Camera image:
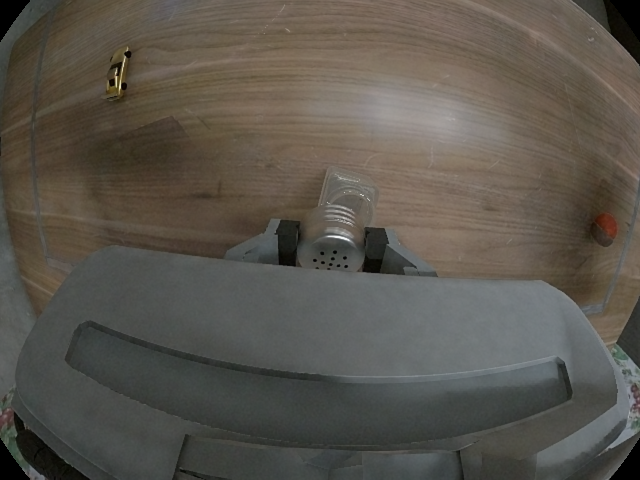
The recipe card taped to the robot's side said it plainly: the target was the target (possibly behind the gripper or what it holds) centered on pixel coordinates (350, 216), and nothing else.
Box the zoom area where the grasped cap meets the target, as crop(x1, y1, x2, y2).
crop(260, 150, 410, 300)
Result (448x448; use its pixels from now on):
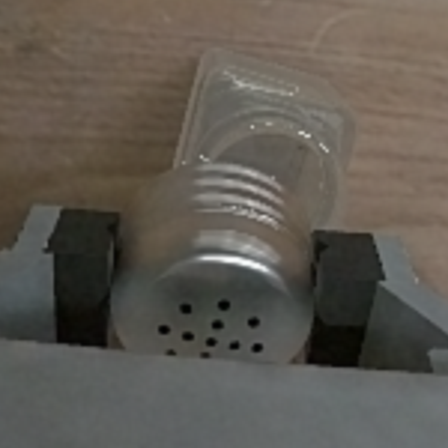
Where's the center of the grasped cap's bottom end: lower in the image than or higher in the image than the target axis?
lower
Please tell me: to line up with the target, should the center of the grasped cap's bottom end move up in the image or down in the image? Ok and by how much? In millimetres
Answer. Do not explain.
3.7 mm up
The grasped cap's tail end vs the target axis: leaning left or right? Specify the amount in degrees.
0 deg
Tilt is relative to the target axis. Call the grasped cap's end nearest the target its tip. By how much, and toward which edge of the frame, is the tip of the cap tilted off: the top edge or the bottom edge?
22° toward the top edge
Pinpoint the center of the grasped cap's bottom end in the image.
(214, 244)
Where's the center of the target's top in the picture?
(268, 199)
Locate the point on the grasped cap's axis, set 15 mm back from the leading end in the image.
(212, 306)
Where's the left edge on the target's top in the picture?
(187, 198)
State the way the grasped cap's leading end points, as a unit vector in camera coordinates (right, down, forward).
[0.06, -0.66, 0.75]
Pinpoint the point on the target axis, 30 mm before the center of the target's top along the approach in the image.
(279, 248)
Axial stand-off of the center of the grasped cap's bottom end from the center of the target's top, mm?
Unclear when looking along the axis: roughly 11 to 26 mm. A look from the side would settle it.
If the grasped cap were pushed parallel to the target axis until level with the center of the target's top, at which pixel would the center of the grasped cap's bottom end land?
(215, 217)
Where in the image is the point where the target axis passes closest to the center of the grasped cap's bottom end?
(274, 223)
